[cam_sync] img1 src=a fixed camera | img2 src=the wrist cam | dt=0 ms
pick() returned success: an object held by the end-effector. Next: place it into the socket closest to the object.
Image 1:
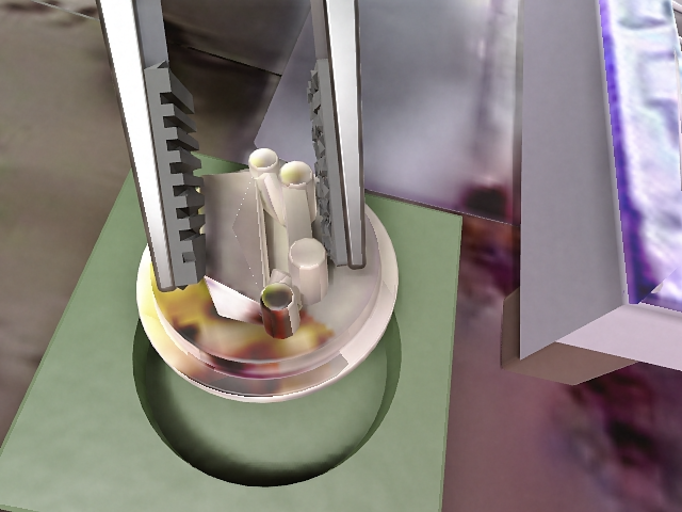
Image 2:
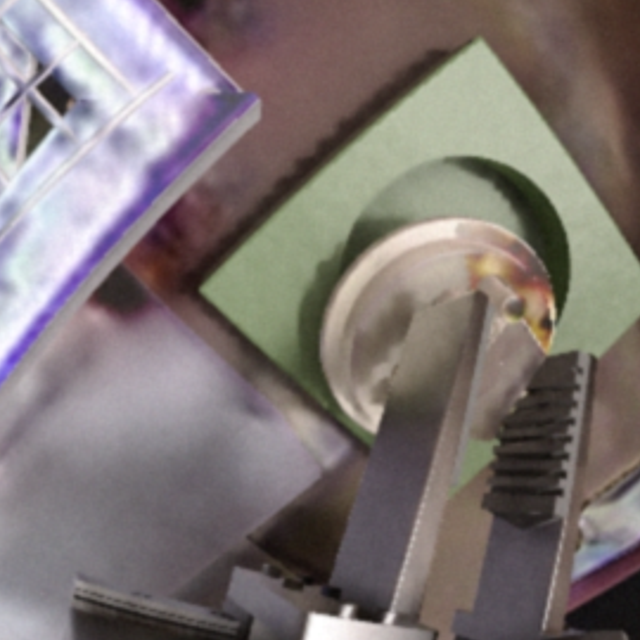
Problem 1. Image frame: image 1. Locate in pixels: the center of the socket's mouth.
(272,341)
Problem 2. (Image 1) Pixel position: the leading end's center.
(270,276)
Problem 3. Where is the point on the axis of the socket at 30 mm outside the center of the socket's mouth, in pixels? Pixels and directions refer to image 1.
(277,300)
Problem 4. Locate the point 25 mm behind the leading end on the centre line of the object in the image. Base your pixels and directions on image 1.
(261,223)
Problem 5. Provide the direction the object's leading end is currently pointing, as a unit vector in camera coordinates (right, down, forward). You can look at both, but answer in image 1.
[-0.03, 0.51, 0.86]
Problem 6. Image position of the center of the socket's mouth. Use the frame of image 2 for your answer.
(462,280)
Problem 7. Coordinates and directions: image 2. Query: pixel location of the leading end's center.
(441,334)
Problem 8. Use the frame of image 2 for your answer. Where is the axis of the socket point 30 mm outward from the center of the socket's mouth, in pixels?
(505,307)
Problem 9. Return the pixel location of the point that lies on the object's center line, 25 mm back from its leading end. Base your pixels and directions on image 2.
(476,377)
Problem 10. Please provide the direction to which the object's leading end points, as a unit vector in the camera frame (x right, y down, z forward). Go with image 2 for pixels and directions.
[-0.31, -0.42, 0.85]
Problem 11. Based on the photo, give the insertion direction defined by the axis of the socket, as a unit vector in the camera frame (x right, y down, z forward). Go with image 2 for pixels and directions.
[-0.26, -0.30, 0.92]
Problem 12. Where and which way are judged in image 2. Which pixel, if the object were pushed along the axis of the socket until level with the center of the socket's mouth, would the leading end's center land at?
(433,327)
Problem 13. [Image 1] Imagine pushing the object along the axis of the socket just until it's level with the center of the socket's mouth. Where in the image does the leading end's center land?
(270,286)
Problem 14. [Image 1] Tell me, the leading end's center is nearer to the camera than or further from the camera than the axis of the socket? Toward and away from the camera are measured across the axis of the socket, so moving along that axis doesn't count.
Further
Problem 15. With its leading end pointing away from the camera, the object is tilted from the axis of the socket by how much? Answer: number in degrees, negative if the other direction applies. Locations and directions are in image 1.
-4
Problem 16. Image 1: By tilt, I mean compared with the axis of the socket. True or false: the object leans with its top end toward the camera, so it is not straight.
False
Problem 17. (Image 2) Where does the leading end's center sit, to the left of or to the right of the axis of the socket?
Left
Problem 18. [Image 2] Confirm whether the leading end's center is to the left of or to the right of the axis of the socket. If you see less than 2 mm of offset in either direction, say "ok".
Left
